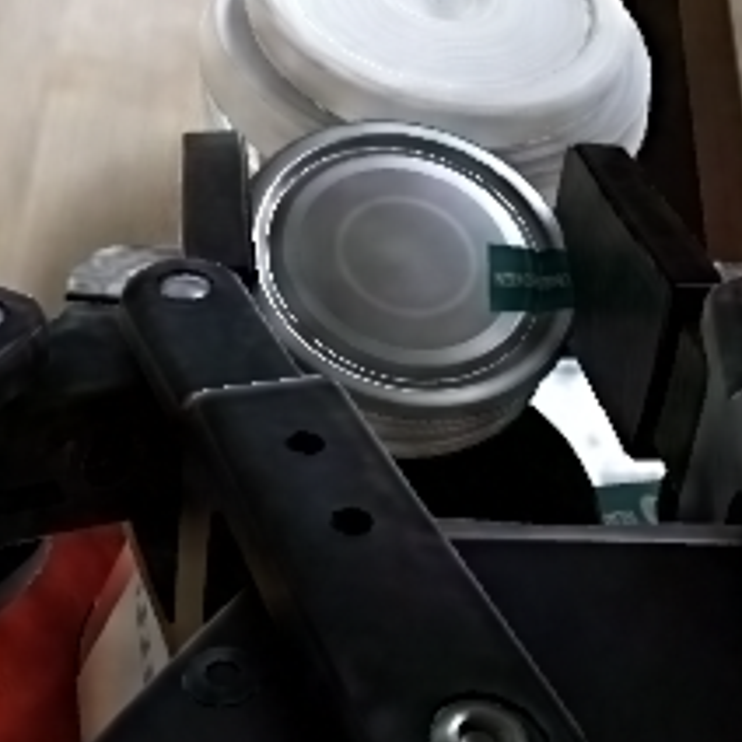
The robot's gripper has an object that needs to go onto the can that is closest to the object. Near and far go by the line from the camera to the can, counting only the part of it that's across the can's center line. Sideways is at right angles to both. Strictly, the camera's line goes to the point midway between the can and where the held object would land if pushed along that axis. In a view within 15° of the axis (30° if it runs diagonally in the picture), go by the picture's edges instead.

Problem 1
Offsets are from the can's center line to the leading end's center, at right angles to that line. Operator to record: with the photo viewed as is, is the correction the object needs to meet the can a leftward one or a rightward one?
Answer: Rightward
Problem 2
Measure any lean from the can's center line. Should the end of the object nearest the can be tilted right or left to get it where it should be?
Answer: left
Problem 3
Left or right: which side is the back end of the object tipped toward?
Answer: Left
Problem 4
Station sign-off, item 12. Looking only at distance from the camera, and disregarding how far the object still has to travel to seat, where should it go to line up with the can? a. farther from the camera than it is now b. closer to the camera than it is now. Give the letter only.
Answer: b
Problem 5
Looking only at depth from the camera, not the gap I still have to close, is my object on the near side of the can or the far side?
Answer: It's on the far side.
